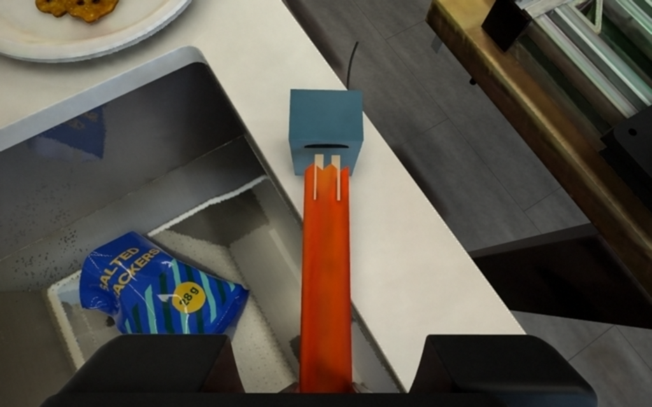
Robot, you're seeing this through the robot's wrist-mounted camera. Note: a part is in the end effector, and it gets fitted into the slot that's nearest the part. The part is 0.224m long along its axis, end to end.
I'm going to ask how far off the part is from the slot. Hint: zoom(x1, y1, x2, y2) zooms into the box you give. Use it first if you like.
zoom(210, 120, 420, 330)
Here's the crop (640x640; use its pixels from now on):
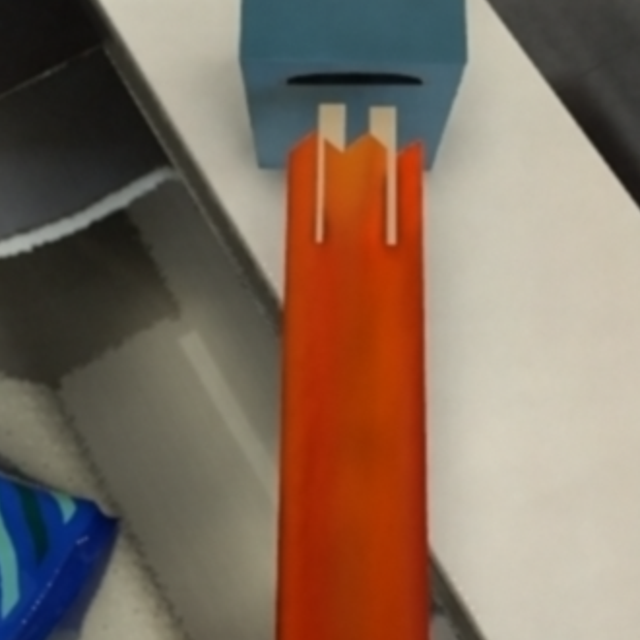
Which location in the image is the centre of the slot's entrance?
[354, 78]
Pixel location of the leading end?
[357, 107]
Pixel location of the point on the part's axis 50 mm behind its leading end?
[355, 363]
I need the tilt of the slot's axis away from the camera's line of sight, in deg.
63°
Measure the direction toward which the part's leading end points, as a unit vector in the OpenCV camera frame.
[0.01, -0.96, 0.27]
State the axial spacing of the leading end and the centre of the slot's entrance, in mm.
5.5 mm
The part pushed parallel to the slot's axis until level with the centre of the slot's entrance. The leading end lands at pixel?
[357, 82]
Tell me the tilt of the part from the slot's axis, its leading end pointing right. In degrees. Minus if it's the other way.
1
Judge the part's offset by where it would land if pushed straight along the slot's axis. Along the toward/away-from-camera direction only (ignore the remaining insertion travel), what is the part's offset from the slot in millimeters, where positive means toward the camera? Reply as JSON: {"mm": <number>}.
{"mm": -1.5}
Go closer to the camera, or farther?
Closer.
